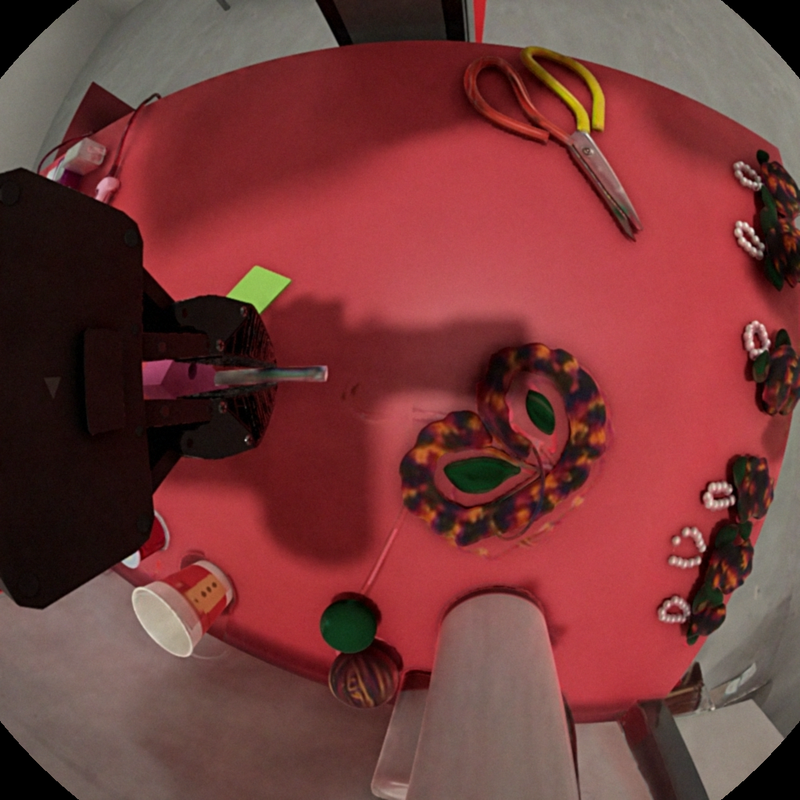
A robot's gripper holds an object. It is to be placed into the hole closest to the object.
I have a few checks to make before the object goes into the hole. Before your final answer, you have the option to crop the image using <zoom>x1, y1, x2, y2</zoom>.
<zoom>160, 340, 260, 440</zoom>
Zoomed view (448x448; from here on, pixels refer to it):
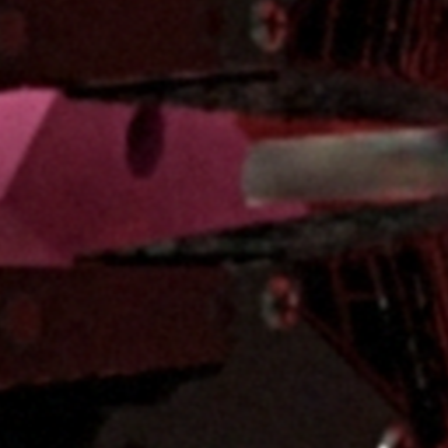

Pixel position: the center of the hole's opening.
[145, 139]

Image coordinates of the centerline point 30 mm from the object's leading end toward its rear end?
[437, 163]

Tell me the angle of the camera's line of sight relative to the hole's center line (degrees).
45.8°

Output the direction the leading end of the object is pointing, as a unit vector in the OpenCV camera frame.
[-0.99, 0.02, 0.10]

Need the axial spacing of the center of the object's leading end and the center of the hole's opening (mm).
23 mm

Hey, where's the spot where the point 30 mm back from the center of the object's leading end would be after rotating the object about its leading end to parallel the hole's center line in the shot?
[426, 168]

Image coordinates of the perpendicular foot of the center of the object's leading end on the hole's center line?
[260, 133]

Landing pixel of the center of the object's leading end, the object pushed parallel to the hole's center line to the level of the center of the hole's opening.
[138, 176]

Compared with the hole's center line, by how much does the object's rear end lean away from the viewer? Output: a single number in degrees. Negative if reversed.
5.1

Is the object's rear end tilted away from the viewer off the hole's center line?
Yes

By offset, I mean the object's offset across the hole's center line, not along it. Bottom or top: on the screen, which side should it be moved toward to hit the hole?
top

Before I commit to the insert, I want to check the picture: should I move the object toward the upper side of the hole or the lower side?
Move it toward the upper side in the picture.

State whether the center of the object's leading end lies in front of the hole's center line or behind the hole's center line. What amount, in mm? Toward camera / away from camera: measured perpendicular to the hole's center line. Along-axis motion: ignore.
In front, 2 mm

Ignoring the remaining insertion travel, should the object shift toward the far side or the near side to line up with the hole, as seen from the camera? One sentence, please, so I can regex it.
It should shift toward the far side.
